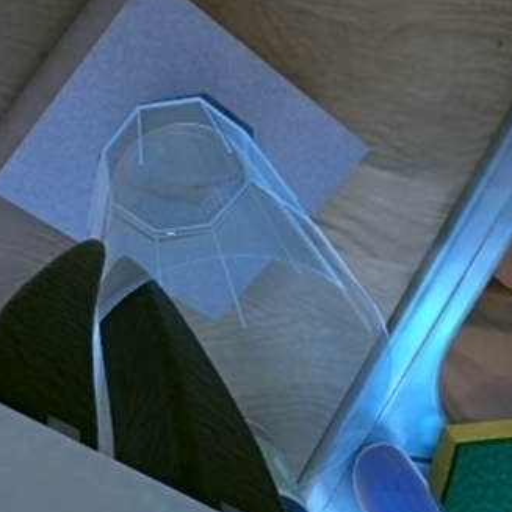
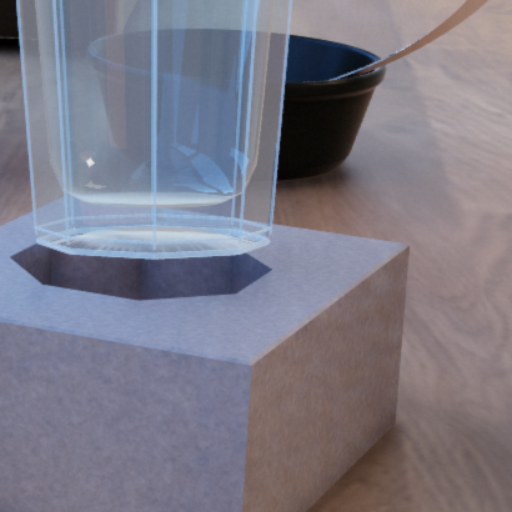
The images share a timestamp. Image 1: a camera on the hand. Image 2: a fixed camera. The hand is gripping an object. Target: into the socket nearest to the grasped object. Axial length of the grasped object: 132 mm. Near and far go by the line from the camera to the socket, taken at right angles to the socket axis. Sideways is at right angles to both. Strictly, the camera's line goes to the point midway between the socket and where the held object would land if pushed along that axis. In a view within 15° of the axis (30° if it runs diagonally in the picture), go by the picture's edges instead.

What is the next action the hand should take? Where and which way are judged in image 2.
Tilt the object's back end 2 degrees to the right and 7 degrees nearer to the camera, pivoting on its leading end. Shift the object 3.0 mm to the left and 3.5 mm nearer to the camera. Then slide it straight in.

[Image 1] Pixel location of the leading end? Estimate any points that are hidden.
[176, 167]

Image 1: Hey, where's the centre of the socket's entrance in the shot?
[179, 171]

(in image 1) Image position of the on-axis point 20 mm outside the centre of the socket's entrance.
[192, 191]

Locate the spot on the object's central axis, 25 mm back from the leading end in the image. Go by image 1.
[183, 194]

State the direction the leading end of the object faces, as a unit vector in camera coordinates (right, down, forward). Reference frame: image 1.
[-0.05, -0.43, 0.90]

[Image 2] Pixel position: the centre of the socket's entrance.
[141, 263]

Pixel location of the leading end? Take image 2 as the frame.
[153, 245]

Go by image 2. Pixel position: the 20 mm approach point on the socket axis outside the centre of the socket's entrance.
[144, 189]

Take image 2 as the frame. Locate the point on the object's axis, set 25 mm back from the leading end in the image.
[153, 150]

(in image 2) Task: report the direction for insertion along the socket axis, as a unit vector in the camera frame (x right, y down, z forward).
[-0.05, 0.96, 0.27]

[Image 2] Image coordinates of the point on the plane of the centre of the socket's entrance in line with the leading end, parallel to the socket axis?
[152, 260]

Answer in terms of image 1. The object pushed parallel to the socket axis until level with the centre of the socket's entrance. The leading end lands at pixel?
[173, 163]

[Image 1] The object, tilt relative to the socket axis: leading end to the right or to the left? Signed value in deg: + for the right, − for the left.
+7

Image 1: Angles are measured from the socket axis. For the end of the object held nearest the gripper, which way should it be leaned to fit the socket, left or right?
right
